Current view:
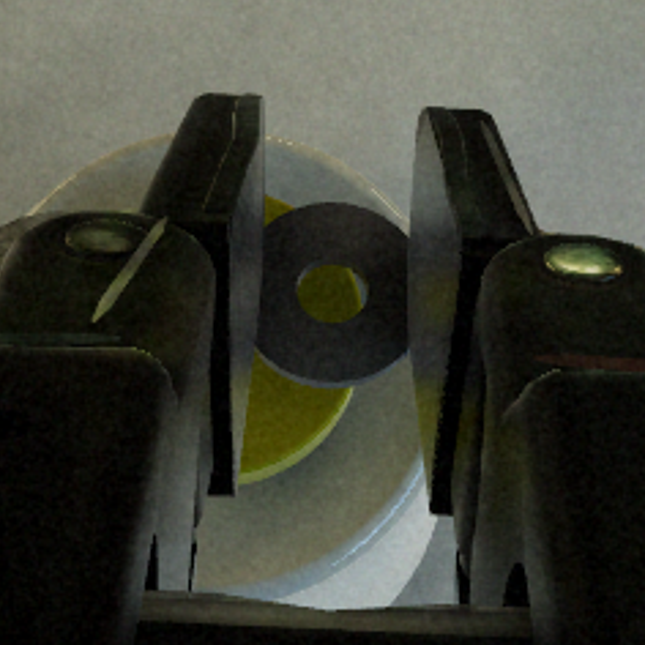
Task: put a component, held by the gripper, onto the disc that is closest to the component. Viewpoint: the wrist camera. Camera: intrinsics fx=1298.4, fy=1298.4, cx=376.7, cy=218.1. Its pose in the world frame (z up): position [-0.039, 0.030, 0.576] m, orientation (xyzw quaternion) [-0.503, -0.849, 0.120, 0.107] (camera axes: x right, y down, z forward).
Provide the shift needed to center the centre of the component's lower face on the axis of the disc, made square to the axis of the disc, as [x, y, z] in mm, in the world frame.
[2.7, -13.6, 0.0]
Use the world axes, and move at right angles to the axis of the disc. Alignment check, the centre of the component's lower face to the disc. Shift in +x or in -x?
+x
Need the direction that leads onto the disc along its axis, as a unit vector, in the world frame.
[0.00, 0.00, -1.00]
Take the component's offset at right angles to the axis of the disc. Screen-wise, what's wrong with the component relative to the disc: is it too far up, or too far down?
It's too far down on the screen.
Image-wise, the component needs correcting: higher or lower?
Higher
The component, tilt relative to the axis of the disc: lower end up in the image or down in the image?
down
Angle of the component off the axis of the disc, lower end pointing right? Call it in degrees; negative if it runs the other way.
0
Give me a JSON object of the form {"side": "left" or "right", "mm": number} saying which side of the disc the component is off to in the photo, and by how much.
{"side": "right", "mm": 13}
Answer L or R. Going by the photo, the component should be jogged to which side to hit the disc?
L
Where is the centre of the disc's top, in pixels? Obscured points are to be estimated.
(215, 326)
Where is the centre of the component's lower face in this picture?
(331, 297)
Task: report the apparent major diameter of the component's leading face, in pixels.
191 px
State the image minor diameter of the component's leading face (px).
176 px
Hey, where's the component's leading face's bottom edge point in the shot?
(331, 389)
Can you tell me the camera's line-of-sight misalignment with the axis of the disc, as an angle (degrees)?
14 degrees
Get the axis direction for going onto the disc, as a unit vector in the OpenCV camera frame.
[-0.06, 0.31, 0.95]
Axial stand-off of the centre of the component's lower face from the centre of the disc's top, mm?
Hard to tell when looking along the axis: probably 27 to 44 mm. A look from the side would help.
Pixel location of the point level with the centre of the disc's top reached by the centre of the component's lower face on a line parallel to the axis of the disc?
(324, 360)
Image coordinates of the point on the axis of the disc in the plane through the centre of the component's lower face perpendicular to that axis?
(198, 255)
